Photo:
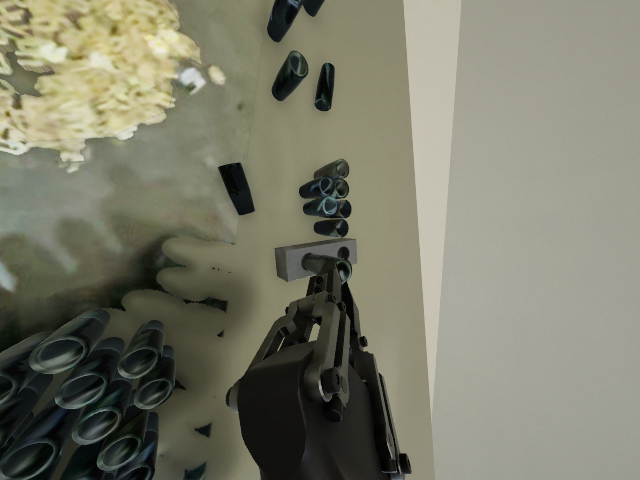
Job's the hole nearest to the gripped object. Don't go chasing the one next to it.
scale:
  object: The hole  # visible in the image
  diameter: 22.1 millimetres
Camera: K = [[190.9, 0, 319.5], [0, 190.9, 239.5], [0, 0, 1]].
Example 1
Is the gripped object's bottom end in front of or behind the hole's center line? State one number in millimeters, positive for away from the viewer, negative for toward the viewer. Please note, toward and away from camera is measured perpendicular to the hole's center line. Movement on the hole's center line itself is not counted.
-13.8
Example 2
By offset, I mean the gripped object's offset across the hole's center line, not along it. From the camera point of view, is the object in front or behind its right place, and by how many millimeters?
In front, 13.8 mm
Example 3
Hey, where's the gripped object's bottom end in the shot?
[311, 262]
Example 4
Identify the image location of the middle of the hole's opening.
[309, 261]
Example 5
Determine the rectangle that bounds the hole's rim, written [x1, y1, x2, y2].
[301, 253, 316, 270]
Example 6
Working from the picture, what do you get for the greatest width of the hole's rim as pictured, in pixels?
18
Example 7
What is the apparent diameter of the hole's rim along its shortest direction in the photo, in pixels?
15
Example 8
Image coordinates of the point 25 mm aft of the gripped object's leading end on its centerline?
[324, 266]
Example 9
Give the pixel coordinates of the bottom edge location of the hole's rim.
[306, 270]
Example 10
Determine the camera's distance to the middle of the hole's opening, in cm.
24.4 cm
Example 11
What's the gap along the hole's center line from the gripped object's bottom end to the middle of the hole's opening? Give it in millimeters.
26.4 mm
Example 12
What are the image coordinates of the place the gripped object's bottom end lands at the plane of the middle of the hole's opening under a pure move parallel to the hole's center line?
[300, 258]
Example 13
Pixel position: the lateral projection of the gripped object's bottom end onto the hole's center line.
[321, 265]
